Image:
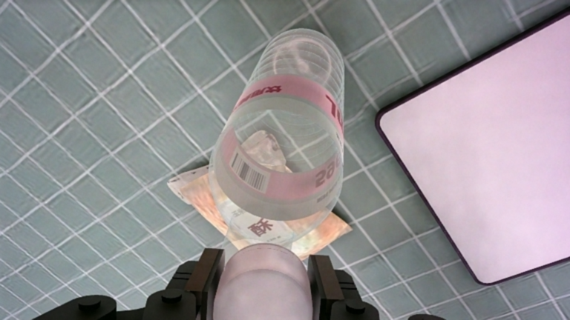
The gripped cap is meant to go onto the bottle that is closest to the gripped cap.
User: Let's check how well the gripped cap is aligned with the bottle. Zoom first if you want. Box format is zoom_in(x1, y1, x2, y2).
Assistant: zoom_in(170, 140, 350, 320)
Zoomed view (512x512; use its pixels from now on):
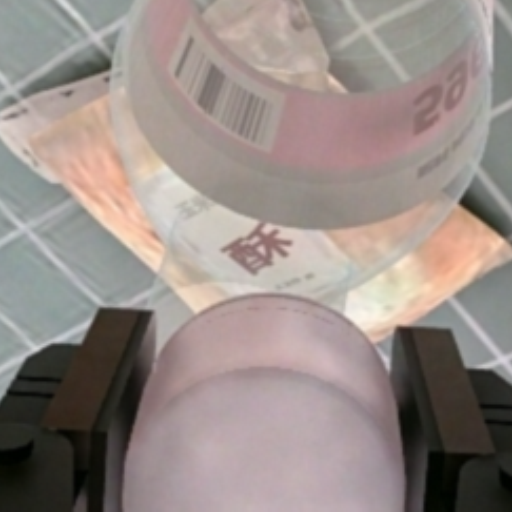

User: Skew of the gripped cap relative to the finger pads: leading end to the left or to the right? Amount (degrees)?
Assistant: 0°

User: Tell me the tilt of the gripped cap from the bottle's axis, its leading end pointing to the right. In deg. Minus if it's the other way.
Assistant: -3

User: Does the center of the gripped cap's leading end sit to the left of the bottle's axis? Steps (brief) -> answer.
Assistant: Leading end at (269, 409), bottle at (234, 359)
Gap along the axis ≈ 7.0 mm
Pushed straight on, it lands at (278, 367)
Its miss has a component of 44.1 px to the right
Scale that way ≈ 7.78 px/mm
Offset = 44.1 / 7.78 = 5.7 mm
Answer: no

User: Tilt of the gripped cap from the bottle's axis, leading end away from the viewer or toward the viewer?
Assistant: away

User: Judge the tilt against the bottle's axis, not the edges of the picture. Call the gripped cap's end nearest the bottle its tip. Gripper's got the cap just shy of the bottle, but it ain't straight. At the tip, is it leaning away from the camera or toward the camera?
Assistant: Away
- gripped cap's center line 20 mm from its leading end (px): (263, 494)
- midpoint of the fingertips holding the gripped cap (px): (269, 412)
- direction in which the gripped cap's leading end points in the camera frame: [-0.02, -0.18, 0.98]
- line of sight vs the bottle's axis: 46°
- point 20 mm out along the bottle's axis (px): (203, 485)
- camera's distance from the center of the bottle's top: 16.4 cm
